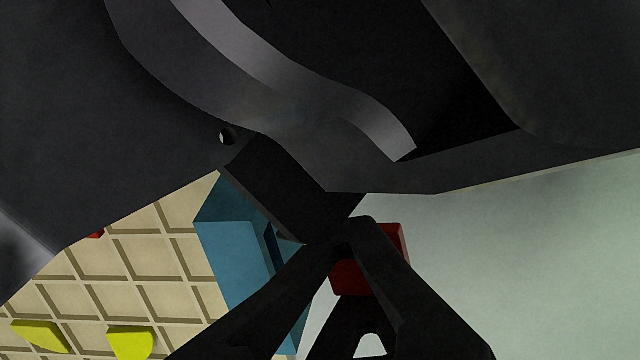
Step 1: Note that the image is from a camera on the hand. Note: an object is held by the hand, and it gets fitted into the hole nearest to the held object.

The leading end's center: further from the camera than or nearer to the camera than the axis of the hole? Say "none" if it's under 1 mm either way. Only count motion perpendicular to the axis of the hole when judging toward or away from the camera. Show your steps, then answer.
Leading end at [325, 261], hole at [277, 260]
Gap along the axis ≈ 17.2 mm
Pushed straight in, it lands at [272, 261]
Its miss has a component of 4.7 px nearer to the camera
Scale that way ≈ 1.16 px/mm
Offset = 4.7 / 1.16 = 4.1 mm
=> Nearer
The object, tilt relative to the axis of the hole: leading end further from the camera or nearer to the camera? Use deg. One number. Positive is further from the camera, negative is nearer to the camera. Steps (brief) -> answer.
If it were straight, the object would be seen about 73° from end-on
It's seen about 68° from end-on
Its rear end leans 73 - 68 = 5° nearer to the camera, so its leading end points further from the camera
=> 5
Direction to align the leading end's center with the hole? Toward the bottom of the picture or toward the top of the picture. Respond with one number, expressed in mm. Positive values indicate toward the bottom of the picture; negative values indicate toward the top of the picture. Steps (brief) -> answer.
Leading end at [325, 261], hole at [277, 260]
Gap along the axis ≈ 17.2 mm
Pushed straight in, it lands at [272, 261]
Its miss has a component of 0.7 px toward the bottom of the picture
Scale that way ≈ 3.21 px/mm
Offset = 0.7 / 3.21 = 0.2 mm
=> -0.2
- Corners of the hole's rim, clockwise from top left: [269, 219], [290, 284], [285, 300], [262, 234]
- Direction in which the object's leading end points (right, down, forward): [-0.93, 0.05, 0.37]
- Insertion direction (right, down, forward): [-0.96, 0.04, 0.29]
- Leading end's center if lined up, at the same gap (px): [329, 260]
